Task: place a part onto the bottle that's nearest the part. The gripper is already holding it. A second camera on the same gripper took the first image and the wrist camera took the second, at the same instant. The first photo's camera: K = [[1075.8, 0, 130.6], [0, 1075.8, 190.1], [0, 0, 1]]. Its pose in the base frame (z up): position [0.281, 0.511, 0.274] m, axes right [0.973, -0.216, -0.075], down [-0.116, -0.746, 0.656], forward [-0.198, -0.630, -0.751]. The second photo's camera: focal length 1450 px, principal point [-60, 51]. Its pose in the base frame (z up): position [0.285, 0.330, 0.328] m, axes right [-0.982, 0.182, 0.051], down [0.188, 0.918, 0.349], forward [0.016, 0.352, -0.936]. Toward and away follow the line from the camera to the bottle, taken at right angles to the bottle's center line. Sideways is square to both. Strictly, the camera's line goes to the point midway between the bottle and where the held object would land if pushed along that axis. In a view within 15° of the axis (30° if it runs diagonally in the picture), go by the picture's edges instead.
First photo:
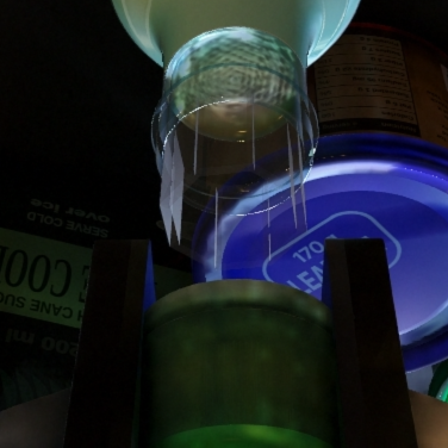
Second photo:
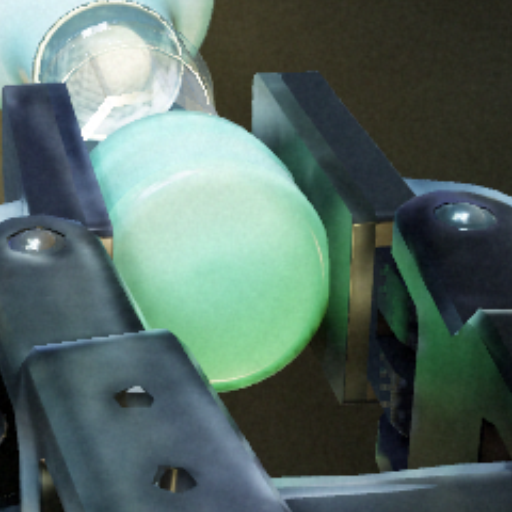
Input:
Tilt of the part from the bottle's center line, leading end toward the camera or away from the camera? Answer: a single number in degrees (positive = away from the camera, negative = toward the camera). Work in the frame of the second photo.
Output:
9
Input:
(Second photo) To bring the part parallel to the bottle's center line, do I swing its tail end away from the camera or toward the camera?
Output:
away
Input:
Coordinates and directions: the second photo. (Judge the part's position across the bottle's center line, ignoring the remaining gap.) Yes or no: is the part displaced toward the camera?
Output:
Yes
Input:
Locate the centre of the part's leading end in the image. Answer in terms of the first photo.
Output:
[237, 335]
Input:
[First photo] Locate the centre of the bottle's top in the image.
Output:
[233, 219]
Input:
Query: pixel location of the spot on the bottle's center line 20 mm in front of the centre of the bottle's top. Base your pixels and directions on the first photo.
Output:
[233, 328]
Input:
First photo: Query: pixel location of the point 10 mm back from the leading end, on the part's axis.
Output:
[239, 407]
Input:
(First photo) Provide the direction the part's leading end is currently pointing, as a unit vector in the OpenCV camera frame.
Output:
[0.04, -0.77, 0.63]
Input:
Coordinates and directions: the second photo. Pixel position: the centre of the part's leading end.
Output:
[176, 220]
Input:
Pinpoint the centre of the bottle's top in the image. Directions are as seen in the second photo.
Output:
[148, 161]
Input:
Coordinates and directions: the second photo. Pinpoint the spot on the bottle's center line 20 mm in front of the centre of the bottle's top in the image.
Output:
[181, 236]
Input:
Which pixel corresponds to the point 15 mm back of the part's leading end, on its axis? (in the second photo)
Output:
[203, 264]
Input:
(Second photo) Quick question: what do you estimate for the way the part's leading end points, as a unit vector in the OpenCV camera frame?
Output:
[-0.02, -0.19, 0.98]
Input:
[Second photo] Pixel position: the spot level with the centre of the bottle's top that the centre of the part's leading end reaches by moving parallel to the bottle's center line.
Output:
[144, 148]
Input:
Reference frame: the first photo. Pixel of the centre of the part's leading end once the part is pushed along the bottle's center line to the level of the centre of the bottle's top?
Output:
[237, 229]
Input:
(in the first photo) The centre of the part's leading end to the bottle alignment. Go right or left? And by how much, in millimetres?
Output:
0 mm
